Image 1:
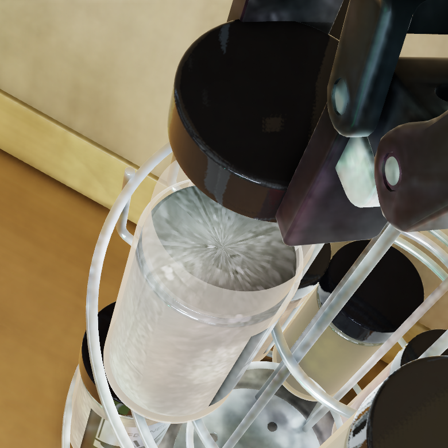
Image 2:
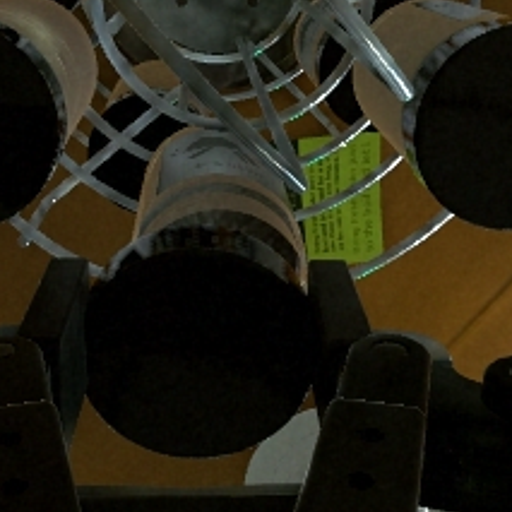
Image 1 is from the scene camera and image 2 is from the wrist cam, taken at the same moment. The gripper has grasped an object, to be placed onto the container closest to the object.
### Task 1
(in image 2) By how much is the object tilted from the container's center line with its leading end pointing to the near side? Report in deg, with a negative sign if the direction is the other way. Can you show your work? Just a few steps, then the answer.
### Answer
If it were straight, the object would be seen about 25° from end-on
It's seen about 29° from end-on
Its tail end leans 29 - 25 = 4° to the far side, so its leading end points to the near side
=> 4
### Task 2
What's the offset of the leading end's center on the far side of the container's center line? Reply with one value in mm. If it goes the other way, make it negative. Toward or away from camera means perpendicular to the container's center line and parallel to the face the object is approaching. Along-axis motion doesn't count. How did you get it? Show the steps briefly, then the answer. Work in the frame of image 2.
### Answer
Image 2: leading end at (197, 329), container at (217, 272)
Image 1: leading end at (272, 135), container at (222, 246)
Let g be the gap along the axis, d the offset away from image 2's camera, and s the offset to the right in image 2
s ≈ -4.7 mm
In image 2 it looks 10.9 mm out along the axis: 0.36 g + 0.93 d + 0.03 s = 10.9
In image 1 it looks 26.1 mm out along the axis: 0.55 g - 0.48 d - 0.68 s = 26.1
Solving: g = 38.9 mm, d = -3.2 mm
=> -3.2
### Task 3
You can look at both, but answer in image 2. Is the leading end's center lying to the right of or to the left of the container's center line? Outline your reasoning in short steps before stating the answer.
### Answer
Leading end at (197, 329), container at (217, 272)
Gap along the axis ≈ 39.0 mm
Pushed straight on, it lands at (197, 260)
Its miss has a component of 19.8 px left
Scale that way ≈ 4.21 px/mm
Offset = 19.8 / 4.21 = 4.7 mm
=> Left
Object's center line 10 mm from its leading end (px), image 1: (282, 104)
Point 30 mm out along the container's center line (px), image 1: (253, 178)
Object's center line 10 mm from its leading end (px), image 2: (197, 354)
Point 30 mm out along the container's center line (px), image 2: (221, 324)
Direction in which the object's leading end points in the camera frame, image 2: [-0.03, -0.40, 0.91]
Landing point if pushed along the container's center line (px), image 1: (230, 229)
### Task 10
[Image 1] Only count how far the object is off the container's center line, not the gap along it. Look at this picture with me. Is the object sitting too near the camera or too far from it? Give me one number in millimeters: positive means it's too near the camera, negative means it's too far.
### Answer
-5.7 mm
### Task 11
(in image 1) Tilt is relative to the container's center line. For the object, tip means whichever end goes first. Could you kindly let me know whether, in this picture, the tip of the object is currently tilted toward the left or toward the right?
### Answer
The tip is tilted toward the right.
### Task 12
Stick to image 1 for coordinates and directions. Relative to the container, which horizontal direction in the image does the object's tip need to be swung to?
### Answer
Left
